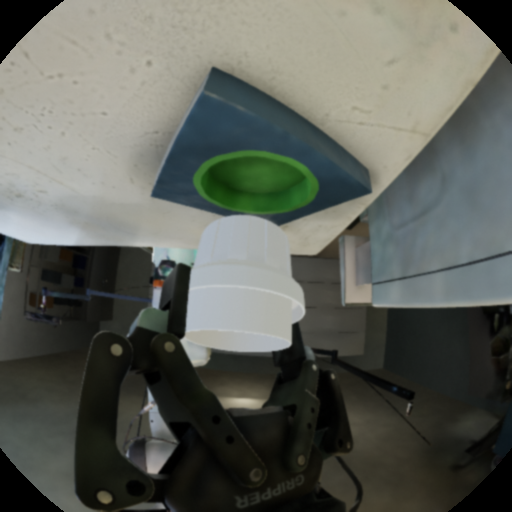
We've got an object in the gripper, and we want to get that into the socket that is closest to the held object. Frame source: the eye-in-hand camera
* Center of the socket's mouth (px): (255, 189)
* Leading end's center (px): (245, 244)
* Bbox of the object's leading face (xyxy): [201, 213, 288, 266]
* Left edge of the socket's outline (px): (201, 186)
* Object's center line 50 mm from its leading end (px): (238, 317)
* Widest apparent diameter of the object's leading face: 87 px
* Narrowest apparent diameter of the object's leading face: 53 px
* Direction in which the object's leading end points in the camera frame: [0.05, -0.83, 0.55]
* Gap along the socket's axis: 23 mm
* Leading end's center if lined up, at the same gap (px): (252, 229)
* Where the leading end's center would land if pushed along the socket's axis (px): (247, 211)

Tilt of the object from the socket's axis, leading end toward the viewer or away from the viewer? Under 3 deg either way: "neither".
Away

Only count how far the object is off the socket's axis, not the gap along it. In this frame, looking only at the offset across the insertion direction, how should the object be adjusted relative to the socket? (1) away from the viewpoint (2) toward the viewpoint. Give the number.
2
